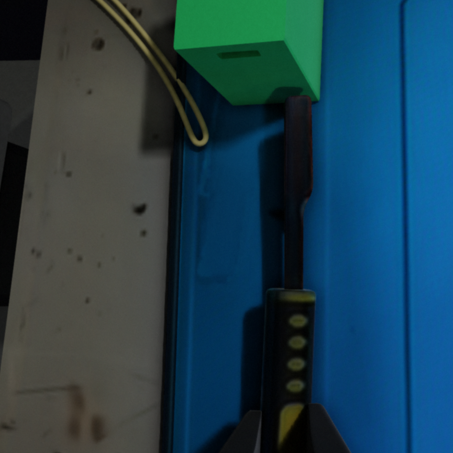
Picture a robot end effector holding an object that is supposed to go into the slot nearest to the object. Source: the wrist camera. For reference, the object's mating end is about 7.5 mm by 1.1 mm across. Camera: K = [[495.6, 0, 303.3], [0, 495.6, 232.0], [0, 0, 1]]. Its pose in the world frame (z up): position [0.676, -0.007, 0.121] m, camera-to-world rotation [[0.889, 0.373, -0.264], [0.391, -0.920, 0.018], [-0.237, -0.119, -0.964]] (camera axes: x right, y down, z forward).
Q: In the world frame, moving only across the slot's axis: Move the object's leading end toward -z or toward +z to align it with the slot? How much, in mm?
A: 13.9 mm +z
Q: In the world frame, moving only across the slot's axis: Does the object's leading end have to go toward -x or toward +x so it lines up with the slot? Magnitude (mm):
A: 8.8 mm -x
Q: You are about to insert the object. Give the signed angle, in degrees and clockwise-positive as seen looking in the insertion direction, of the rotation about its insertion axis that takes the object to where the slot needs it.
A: -31°
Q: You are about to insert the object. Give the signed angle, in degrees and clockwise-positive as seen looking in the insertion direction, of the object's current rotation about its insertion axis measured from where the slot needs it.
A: +31°
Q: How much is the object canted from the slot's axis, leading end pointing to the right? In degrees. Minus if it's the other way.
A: -1
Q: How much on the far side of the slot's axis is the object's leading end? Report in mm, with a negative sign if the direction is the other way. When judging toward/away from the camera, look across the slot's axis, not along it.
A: 10.1
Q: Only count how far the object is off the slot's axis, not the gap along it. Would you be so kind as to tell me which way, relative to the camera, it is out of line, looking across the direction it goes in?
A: Away from the camera
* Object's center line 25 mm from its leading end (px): (294, 203)
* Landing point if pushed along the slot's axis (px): (299, 79)
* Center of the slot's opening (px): (238, 54)
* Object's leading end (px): (298, 94)
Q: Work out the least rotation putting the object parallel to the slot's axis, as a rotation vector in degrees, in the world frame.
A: [-3, -1, 0]
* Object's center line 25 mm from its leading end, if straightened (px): (293, 202)
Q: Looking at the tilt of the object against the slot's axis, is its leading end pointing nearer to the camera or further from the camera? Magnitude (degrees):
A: 3° nearer
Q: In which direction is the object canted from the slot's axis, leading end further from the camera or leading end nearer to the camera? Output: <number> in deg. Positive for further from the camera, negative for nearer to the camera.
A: -3
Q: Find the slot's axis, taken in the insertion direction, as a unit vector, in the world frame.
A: [-0.36, 0.93, 0.00]
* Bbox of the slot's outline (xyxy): [216, 50, 260, 58]
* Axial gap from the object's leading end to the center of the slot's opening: 3.5 mm
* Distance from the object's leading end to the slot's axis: 16.8 mm
